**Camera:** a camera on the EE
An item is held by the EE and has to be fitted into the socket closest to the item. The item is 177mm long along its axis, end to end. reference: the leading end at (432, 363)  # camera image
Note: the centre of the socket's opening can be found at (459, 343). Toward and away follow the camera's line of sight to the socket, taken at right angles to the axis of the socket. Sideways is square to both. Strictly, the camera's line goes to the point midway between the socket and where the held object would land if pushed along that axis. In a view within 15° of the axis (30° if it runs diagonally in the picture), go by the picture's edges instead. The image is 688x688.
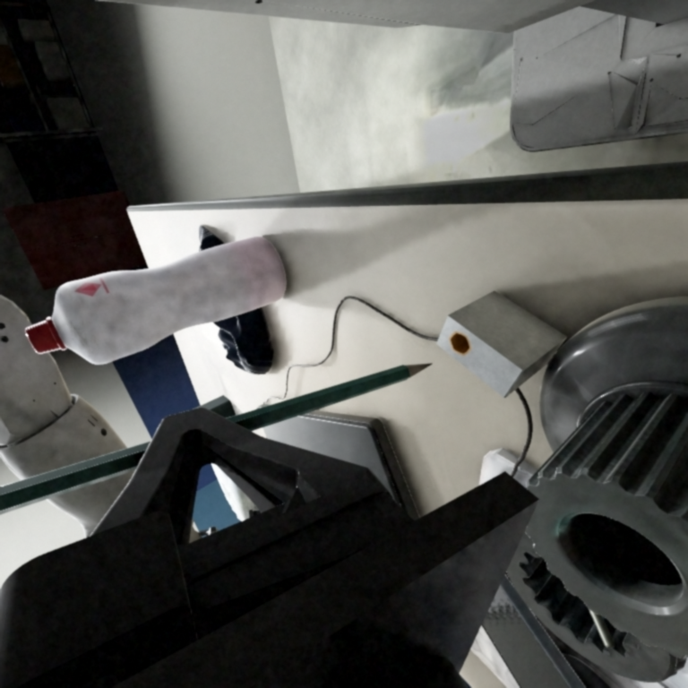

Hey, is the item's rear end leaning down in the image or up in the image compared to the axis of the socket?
up
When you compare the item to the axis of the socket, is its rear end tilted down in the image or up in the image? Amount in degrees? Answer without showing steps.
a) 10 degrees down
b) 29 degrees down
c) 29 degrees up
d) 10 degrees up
d
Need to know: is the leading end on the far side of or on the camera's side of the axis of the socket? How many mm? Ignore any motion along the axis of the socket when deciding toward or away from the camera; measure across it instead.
8.3 mm to the camera's side
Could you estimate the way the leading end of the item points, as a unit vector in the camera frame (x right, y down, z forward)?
[0.84, -0.20, 0.50]
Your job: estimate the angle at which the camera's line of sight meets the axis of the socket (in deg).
44
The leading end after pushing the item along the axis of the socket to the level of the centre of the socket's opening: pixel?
(471, 339)
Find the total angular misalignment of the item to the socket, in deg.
11
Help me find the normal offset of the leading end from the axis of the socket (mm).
8.4
